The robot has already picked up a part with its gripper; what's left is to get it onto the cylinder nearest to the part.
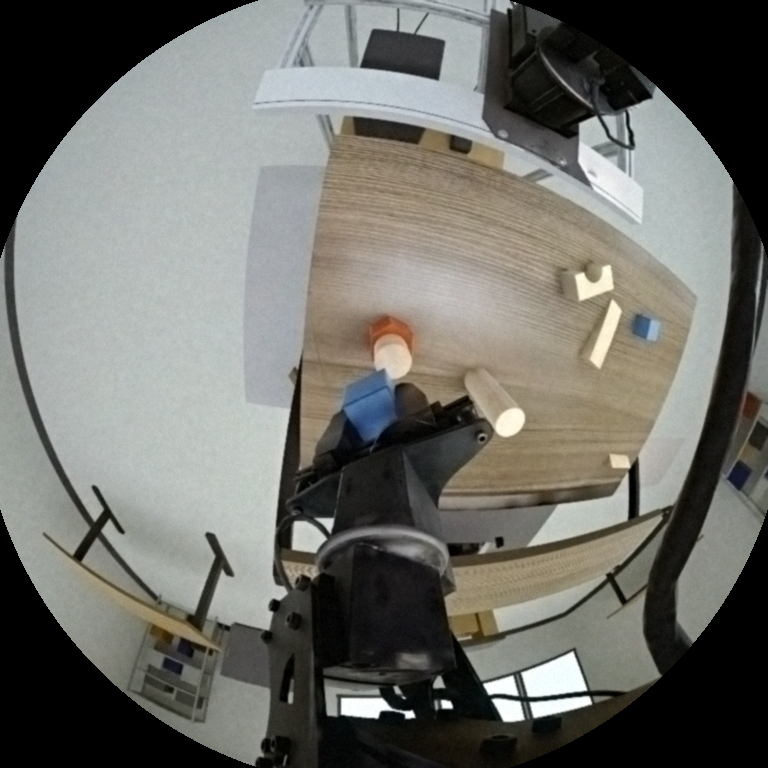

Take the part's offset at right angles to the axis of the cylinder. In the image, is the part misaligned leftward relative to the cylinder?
Yes

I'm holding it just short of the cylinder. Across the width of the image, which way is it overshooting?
To the left.

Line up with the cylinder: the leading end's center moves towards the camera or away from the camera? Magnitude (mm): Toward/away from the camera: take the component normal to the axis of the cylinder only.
8.5 mm towards

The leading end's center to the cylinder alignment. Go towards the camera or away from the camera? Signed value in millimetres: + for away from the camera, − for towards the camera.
-8.5
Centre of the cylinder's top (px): x=393, y=362
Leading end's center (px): x=374, y=394
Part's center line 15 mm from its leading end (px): x=374, y=404
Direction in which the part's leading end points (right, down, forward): [-0.05, -0.40, 0.92]
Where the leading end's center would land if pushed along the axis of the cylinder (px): x=373, y=375
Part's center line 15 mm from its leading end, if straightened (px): x=374, y=405
